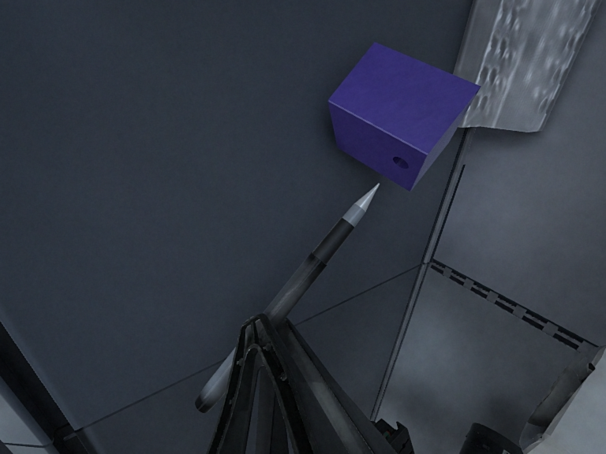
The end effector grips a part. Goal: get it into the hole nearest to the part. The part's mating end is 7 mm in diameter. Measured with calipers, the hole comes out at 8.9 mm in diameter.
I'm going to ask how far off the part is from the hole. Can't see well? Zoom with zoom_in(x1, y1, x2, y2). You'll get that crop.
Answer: zoom_in(320, 110, 460, 250)
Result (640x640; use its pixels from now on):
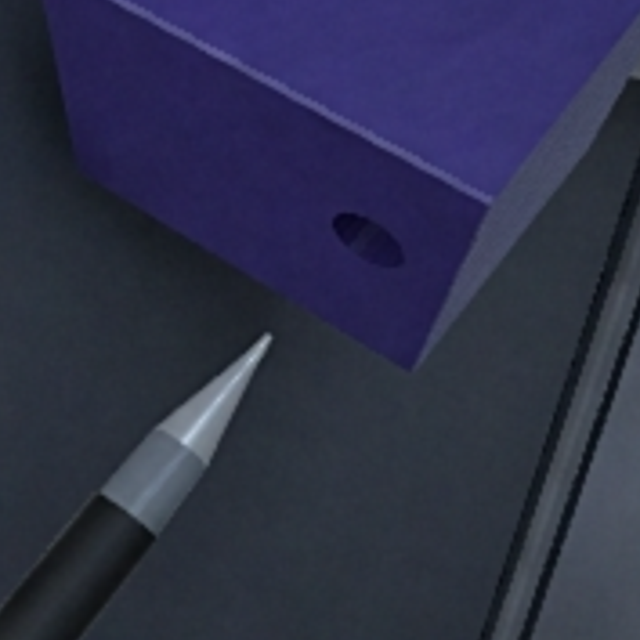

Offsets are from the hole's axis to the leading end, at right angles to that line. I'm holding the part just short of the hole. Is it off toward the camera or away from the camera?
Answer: It's off toward the camera.

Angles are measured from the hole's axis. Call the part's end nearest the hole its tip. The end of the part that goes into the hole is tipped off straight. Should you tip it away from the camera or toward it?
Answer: away

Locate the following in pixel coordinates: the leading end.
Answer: [269, 336]

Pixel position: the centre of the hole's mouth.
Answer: [367, 240]

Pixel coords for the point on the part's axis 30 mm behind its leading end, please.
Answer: [90, 561]

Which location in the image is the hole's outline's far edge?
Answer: [356, 254]

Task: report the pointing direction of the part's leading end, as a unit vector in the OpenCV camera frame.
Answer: [0.62, -0.78, -0.01]

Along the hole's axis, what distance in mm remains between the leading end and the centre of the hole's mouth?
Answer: 17.2 mm

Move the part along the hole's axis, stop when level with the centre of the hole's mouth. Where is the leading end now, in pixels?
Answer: [369, 208]

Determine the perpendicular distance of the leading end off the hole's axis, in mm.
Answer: 6.7 mm

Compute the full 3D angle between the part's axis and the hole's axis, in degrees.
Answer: 2°
